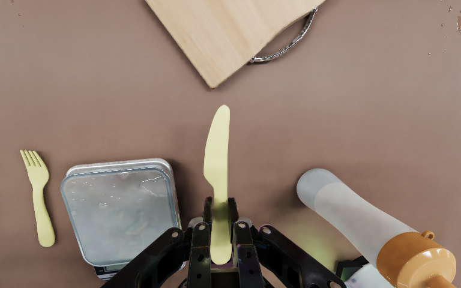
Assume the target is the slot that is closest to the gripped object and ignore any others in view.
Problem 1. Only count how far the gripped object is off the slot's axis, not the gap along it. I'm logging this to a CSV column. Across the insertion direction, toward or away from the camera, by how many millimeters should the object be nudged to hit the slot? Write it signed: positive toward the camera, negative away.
-4
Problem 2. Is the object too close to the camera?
Yes.
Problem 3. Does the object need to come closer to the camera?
No.
